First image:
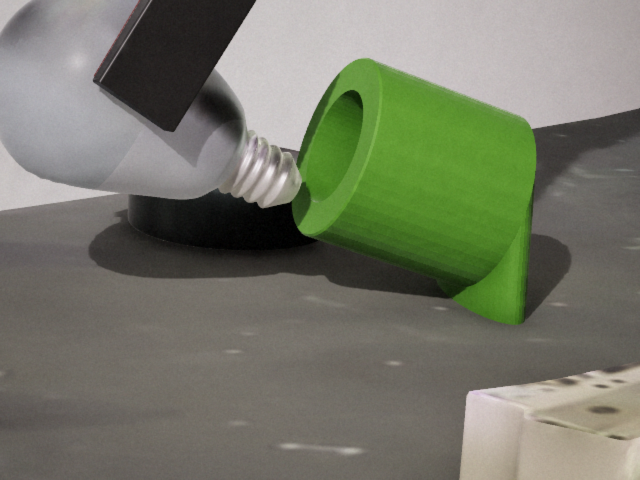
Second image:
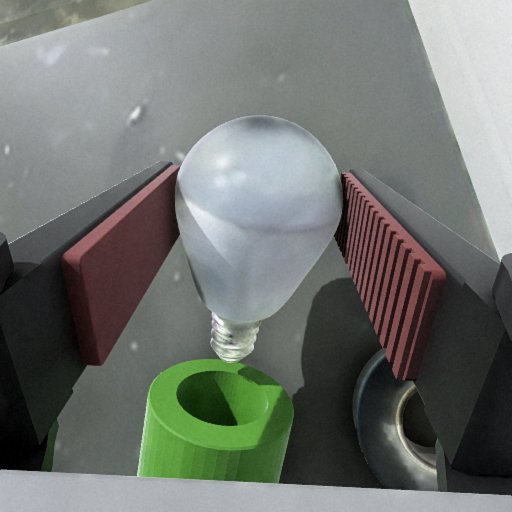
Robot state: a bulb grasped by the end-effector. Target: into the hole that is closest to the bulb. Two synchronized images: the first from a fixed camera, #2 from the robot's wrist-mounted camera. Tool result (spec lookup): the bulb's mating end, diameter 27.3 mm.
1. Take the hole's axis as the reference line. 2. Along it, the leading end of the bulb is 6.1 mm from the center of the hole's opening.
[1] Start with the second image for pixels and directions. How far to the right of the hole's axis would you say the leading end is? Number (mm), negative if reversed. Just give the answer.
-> 0.0

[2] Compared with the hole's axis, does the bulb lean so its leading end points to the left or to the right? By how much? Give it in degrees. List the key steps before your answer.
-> Leading end at [229, 359]
50 mm back along its center line: [251, 234]
If it were straight, that would be at [252, 231]
The difference has a component of 0.8 px to the left
At about 2.9 px/mm, that's 0.8 / 2.9 = 0.3 mm
Its back end leans asin(0.3 / 50) = 0° that way
Final answer: 0°

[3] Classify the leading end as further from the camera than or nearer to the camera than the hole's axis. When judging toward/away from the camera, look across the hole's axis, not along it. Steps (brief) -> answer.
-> The second image: leading end at [229, 359], hole at [223, 395]
The first image: leading end at [297, 191], hole at [334, 146]
Let g be the gap along the axis, d the offset away from the second image's camera, and s the offset to the right in the second image
s ≈ 0.0 mm
In the second image it looks 13.0 mm out along the axis: 0.84 g + 0.55 d = 13.0
In the first image it looks 14.5 mm across the axis (down is positive): 1.0 d + 0.09 s = 14.5
Solving: g = 6.0 mm, d = 14.5 mm
Final answer: further

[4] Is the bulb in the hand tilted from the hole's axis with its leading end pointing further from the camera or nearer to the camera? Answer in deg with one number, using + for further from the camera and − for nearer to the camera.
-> 8
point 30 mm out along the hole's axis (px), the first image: [232, 109]
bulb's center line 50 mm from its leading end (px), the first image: [132, 106]
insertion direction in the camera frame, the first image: [0.88, 0.30, 0.37]
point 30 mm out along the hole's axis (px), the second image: [237, 314]
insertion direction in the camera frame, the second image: [-0.18, 0.96, 0.20]
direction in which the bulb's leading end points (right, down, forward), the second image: [-0.17, 0.93, 0.33]
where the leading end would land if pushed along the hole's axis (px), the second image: [226, 373]
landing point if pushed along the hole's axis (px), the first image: [317, 198]

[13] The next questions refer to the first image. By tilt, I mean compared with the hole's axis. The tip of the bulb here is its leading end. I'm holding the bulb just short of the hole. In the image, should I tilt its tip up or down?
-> Up

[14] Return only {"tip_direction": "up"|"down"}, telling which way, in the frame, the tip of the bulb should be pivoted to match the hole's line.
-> {"tip_direction": "up"}
